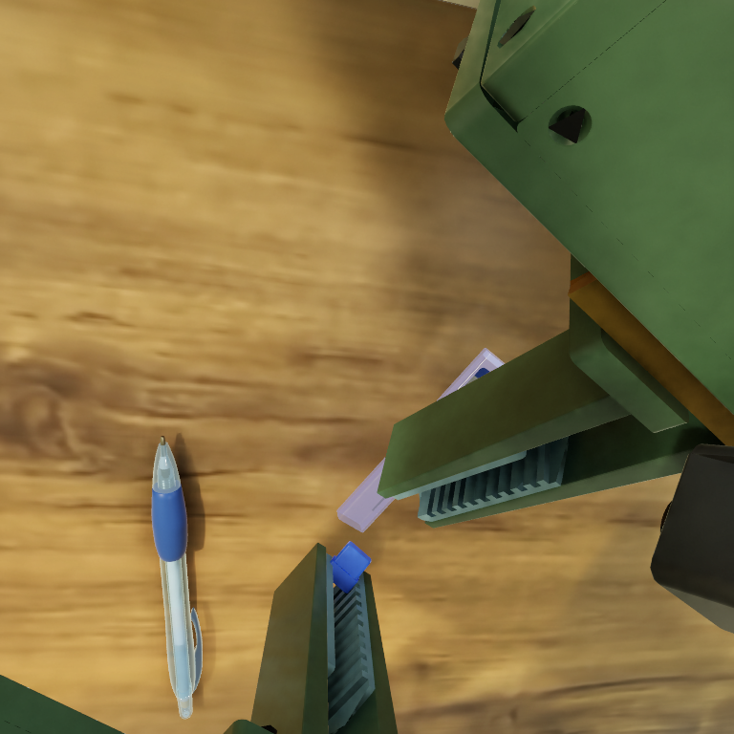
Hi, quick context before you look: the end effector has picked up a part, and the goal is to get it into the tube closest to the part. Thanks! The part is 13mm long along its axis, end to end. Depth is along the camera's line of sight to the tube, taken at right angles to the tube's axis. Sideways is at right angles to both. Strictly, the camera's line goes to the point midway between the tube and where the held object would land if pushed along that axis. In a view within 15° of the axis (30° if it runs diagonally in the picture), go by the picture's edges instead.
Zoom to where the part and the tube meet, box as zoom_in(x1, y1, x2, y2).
zoom_in(310, 500, 420, 610)
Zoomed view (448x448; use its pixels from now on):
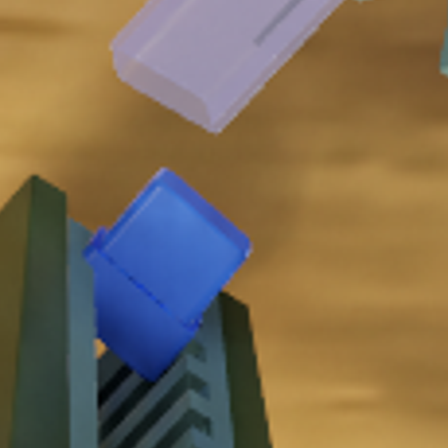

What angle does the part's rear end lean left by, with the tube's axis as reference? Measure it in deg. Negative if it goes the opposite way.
-3

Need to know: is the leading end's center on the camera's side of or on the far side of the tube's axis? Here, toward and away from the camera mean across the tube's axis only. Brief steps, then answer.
Leading end at (206, 209), tube at (164, 88)
Gap along the axis ≈ 3.3 mm
Pushed straight in, it lands at (233, 181)
Its miss has a component of 16.0 px towards the camera
Scale that way ≈ 5.36 px/mm
Offset = 16.0 / 5.36 = 3.0 mm
Answer: camera's side

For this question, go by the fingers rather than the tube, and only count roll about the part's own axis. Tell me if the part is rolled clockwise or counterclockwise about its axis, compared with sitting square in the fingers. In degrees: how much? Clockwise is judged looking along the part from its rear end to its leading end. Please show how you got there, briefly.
Across its leading end, its midline runs from (160, 170) to (252, 250)
Square in the fingers, that would run from (159, 179) to (252, 240)
So it's rolled about 21° counterclockwise
Answer: counterclockwise, 21°

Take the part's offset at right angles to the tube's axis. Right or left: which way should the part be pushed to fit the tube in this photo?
It should be pushed to the left.

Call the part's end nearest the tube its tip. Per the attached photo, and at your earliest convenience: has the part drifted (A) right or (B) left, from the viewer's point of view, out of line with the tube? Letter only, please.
A

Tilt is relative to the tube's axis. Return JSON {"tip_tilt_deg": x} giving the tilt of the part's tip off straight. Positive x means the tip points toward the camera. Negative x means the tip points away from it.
{"tip_tilt_deg": -5}

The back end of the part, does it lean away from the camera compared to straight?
No

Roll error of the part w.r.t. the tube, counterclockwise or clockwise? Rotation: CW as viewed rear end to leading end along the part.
counterclockwise

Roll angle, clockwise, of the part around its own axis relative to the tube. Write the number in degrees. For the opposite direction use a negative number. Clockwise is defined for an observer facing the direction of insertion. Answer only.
-29

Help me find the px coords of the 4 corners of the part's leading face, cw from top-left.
(164, 163), (255, 242), (248, 258), (156, 177)

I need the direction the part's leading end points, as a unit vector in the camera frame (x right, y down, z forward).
[0.62, -0.77, -0.11]

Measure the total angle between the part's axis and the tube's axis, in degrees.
6°
